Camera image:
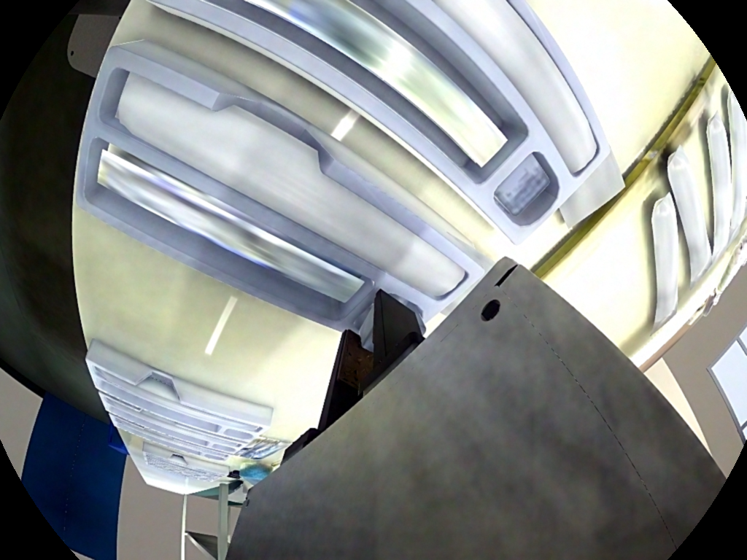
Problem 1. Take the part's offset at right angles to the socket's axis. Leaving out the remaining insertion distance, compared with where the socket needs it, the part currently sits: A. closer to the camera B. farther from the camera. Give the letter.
A
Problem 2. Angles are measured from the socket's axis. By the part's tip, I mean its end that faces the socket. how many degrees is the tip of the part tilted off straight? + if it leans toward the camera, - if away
-11°
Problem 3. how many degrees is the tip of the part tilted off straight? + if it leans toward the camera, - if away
-11°
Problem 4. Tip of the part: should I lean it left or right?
Right.
